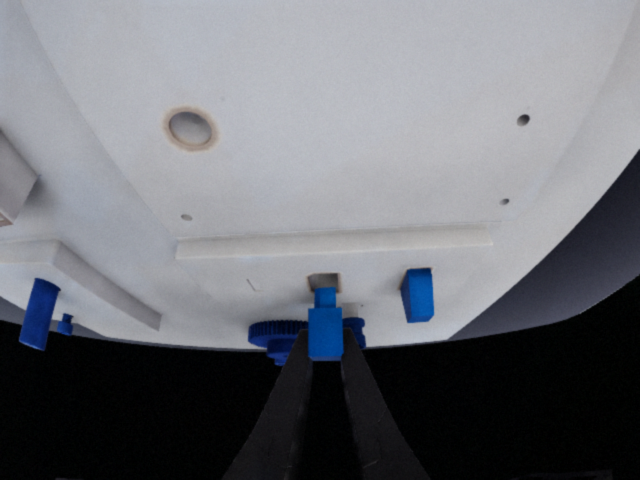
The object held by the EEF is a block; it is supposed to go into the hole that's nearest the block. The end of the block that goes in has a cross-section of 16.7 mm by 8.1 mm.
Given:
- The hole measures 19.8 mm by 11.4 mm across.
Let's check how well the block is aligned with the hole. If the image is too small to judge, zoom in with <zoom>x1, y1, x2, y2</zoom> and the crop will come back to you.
<zoom>240, 250, 390, 400</zoom>
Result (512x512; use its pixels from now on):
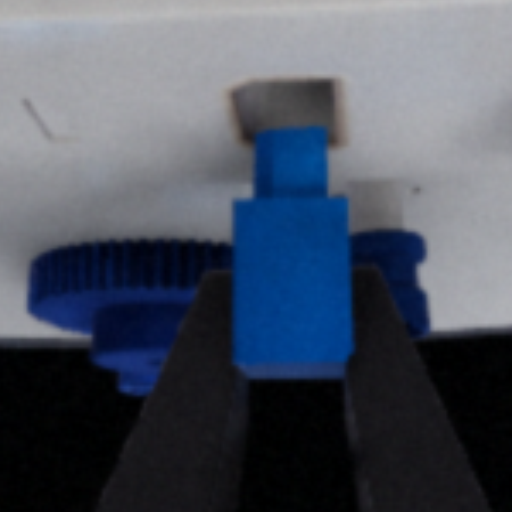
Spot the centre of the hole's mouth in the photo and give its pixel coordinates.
[286, 116]
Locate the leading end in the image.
[289, 149]
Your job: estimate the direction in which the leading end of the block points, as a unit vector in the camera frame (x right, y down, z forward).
[-0.01, -0.89, 0.45]
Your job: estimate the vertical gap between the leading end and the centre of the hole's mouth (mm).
4.0 mm
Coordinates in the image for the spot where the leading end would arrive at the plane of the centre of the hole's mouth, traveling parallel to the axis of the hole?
[289, 118]
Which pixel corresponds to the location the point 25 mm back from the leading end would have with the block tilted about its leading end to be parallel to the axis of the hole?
[294, 361]
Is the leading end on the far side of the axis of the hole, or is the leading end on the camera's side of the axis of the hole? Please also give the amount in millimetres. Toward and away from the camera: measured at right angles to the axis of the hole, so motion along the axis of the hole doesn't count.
Far side, 0.4 mm
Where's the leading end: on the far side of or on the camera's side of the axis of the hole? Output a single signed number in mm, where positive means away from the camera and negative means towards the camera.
0.4
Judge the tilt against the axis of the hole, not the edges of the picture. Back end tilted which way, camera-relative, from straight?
Away from the camera.
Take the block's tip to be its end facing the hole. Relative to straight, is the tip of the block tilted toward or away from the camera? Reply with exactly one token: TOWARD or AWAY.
TOWARD
